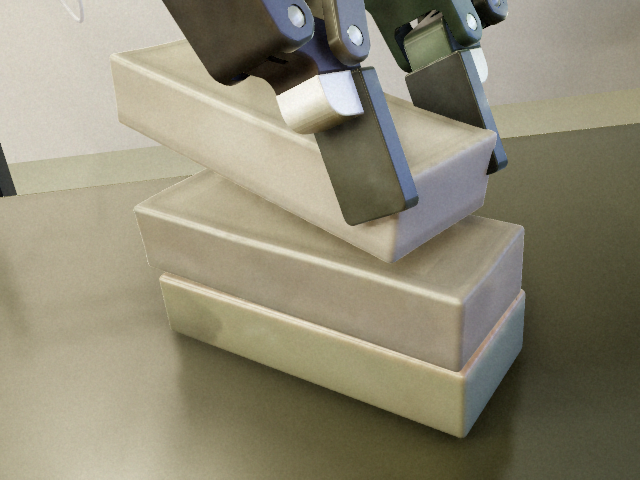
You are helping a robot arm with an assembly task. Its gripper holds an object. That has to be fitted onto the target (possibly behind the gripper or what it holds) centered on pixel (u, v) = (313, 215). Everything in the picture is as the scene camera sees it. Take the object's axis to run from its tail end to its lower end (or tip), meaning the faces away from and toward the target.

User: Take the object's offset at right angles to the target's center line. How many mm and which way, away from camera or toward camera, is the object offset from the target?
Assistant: 9.9 mm away from the camera.
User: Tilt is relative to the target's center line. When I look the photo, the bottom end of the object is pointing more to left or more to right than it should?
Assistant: left
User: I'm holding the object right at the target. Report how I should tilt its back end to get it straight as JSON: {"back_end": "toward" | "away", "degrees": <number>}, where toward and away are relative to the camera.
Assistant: {"back_end": "away", "degrees": 4}
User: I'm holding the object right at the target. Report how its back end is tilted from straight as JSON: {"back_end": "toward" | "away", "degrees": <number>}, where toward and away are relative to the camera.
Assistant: {"back_end": "toward", "degrees": 4}
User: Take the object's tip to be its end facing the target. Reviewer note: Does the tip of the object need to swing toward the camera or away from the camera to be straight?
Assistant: The tip needs to swing 4° toward the camera.
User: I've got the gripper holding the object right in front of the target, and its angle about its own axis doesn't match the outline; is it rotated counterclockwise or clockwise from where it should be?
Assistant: It's rotated 8° clockwise from where it should be.
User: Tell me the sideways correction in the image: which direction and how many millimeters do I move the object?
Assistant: Right, 7.1 mm
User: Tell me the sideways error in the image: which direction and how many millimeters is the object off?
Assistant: Left, 7.1 mm
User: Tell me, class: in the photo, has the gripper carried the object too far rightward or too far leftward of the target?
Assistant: It has carried it too far leftward.
